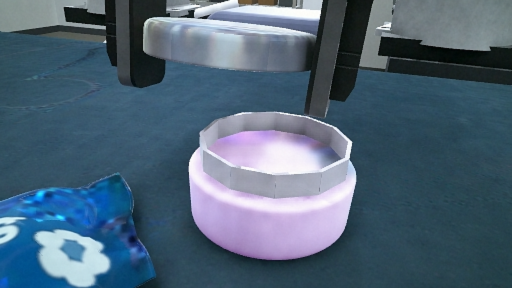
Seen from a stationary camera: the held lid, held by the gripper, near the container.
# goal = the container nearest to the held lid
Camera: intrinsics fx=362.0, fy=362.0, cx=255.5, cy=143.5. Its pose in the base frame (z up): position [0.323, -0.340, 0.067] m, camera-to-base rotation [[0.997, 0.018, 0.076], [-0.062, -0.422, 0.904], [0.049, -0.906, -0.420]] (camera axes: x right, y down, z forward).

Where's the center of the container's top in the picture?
(275, 137)

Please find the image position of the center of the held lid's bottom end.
(231, 57)

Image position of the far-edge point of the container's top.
(273, 111)

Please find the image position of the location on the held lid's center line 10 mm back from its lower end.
(234, 28)

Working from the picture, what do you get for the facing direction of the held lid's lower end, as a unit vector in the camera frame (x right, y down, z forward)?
[-0.10, 0.94, 0.33]

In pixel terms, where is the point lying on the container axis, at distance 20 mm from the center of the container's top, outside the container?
(279, 82)

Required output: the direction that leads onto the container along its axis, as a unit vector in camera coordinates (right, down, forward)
[-0.05, 0.91, 0.42]

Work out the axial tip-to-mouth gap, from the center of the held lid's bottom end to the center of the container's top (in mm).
25 mm

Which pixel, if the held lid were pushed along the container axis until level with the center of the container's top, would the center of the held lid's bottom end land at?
(230, 123)

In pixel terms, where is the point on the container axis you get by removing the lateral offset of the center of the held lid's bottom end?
(281, 67)

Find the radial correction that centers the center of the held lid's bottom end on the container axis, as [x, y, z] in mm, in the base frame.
[16.1, -12.1, 0.0]

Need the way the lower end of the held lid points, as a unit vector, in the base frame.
[-0.06, -0.09, -0.99]

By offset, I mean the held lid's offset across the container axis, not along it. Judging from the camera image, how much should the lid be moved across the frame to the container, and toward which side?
17 mm toward the right

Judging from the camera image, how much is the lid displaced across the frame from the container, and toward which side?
17 mm toward the left

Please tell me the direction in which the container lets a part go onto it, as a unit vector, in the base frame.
[0.00, 0.00, -1.00]

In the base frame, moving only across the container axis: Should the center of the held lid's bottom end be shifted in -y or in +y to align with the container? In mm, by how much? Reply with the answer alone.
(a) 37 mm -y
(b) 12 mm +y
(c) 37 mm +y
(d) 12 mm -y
d

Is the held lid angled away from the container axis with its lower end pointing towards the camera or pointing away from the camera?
Towards

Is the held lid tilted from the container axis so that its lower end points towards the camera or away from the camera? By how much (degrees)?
Towards, 5°

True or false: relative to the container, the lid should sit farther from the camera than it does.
False

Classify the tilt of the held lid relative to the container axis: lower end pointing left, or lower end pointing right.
Left

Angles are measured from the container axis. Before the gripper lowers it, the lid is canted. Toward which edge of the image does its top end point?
Right

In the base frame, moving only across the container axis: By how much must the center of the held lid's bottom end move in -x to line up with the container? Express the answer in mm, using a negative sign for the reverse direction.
-16
